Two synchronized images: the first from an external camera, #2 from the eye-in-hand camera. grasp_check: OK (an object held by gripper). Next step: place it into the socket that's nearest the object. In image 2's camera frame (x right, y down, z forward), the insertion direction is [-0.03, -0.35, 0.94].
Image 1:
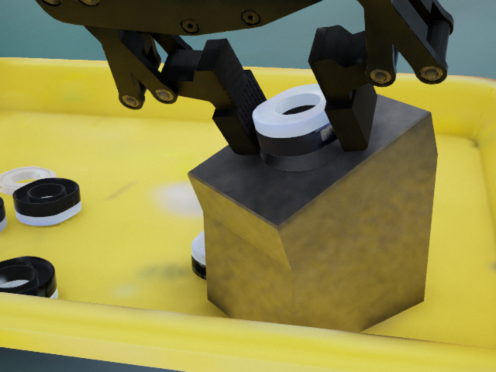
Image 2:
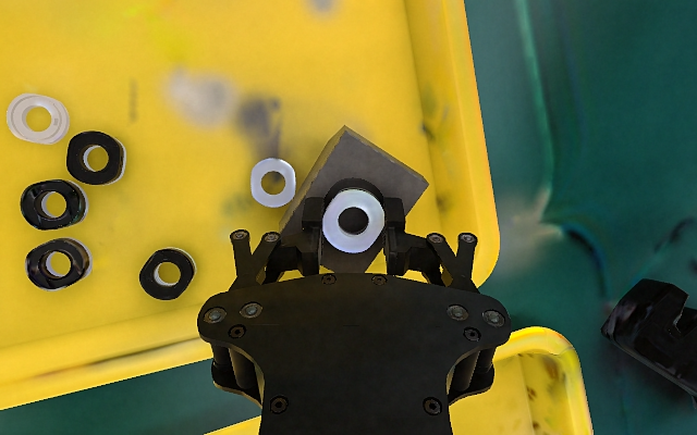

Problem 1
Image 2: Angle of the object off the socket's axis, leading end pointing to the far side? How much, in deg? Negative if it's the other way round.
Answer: 8.0
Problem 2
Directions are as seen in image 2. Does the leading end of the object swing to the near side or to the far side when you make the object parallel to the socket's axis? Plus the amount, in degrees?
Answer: near side, 8.0°
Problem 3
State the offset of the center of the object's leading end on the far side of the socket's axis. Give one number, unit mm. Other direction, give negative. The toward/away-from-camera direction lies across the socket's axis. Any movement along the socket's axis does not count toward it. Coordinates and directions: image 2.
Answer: 2
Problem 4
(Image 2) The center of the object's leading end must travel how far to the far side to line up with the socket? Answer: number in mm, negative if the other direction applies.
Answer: -2
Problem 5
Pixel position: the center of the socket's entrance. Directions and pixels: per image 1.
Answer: (308, 139)
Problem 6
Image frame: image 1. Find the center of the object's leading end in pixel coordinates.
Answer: (304, 133)
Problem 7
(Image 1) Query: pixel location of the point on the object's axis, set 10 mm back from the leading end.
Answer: (297, 103)
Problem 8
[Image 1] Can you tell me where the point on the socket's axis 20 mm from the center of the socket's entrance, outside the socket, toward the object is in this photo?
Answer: (292, 82)
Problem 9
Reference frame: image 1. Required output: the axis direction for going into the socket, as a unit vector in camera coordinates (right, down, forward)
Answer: [0.28, 0.76, 0.58]
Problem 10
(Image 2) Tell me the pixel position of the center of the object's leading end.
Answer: (353, 217)
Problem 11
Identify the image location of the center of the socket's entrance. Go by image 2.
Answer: (352, 210)
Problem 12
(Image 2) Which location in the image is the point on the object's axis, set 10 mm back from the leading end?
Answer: (353, 222)
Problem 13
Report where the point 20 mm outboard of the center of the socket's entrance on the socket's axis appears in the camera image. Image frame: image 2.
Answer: (354, 226)
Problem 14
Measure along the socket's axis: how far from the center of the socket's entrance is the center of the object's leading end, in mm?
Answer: 4 mm
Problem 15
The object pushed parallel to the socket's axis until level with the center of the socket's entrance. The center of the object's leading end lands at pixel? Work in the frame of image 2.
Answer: (352, 214)
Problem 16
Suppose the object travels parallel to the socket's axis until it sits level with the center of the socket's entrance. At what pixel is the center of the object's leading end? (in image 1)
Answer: (307, 143)
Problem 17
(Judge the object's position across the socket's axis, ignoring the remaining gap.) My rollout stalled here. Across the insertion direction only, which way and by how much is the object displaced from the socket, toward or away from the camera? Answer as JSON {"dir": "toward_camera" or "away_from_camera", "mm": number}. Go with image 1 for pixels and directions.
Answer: {"dir": "toward_camera", "mm": 2}
